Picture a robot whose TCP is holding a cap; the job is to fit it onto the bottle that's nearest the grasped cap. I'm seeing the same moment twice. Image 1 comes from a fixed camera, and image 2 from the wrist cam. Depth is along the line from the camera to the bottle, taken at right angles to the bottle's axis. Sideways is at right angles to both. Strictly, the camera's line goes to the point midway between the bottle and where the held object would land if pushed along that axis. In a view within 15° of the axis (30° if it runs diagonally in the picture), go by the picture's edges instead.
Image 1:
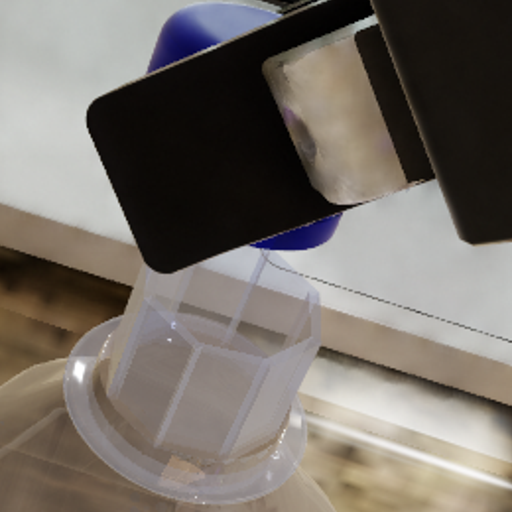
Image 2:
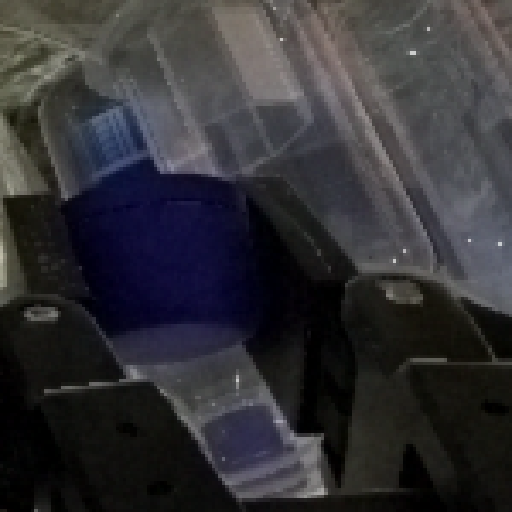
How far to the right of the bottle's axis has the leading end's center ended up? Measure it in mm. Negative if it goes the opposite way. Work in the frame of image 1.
-5.8
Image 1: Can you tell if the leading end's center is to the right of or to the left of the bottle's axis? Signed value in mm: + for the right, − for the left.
-5.8
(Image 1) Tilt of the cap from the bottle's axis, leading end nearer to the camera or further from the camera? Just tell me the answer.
nearer
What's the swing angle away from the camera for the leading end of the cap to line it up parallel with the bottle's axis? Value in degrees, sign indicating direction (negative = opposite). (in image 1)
12.6
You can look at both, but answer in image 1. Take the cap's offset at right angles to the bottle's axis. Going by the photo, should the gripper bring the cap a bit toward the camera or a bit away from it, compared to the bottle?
A bit toward the camera, 14.9 mm.
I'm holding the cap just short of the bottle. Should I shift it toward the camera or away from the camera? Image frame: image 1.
I should shift it toward the camera.
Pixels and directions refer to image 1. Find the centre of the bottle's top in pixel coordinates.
(234, 295)
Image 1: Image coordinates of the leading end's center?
(227, 190)
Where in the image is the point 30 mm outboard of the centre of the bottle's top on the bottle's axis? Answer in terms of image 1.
(319, 99)
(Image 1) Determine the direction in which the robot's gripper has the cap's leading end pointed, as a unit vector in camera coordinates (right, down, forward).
[-0.33, 0.83, 0.45]
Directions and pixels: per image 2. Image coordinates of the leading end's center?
(145, 213)
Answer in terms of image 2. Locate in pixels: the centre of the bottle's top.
(235, 143)
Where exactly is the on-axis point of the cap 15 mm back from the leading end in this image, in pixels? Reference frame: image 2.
(158, 308)
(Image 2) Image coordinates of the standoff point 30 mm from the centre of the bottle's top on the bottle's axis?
(318, 331)
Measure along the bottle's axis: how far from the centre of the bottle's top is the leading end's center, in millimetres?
3.2 mm
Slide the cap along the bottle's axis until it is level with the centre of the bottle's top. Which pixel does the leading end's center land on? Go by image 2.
(137, 194)
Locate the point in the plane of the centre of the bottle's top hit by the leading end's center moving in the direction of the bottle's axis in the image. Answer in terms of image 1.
(219, 209)
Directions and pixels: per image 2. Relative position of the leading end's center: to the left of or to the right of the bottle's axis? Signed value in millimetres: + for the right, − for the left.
-15.6
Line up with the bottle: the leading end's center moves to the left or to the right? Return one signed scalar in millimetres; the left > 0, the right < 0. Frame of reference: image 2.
-15.6
